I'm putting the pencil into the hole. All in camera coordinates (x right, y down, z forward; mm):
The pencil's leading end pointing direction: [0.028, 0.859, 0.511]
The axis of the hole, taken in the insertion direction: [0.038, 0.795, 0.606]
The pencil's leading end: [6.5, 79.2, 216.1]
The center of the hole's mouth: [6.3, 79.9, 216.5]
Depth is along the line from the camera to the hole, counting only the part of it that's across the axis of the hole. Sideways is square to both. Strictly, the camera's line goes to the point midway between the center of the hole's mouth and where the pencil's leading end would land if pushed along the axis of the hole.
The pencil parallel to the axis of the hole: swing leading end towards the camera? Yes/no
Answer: no

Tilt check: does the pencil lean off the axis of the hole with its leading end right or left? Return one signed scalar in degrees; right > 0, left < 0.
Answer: -0.6

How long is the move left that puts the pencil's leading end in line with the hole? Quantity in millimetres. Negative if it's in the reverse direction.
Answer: 0.2
